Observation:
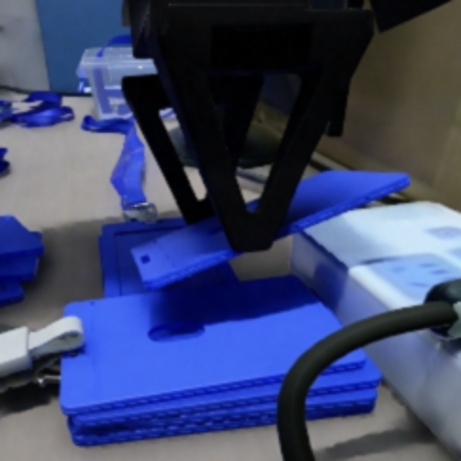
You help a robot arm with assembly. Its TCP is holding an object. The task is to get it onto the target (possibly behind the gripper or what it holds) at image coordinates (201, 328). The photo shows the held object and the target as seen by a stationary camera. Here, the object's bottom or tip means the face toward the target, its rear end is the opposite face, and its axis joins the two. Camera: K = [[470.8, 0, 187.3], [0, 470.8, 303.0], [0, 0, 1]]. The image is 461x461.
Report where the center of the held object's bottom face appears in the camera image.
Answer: [255, 225]

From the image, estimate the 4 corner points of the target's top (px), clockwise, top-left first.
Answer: [63, 302], [296, 273], [373, 359], [57, 410]

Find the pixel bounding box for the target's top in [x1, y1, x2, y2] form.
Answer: [57, 273, 373, 410]

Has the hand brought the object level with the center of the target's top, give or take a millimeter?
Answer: no

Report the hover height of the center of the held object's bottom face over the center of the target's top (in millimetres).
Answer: 27.5 mm

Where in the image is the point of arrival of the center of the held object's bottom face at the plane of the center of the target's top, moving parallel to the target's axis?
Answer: [252, 280]

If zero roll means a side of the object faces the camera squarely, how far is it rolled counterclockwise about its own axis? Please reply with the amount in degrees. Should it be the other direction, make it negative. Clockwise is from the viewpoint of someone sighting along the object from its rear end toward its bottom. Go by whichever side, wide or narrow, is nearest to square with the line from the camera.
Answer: +15

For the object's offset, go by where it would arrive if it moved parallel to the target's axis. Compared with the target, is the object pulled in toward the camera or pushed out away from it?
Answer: Pushed out

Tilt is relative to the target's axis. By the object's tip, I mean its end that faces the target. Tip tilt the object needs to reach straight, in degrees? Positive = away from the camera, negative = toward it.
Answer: +8°

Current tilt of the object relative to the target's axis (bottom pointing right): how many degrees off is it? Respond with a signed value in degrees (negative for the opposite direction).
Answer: +19

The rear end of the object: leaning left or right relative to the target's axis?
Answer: left

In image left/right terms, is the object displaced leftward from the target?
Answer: No

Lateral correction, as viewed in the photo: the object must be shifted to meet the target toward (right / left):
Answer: Left
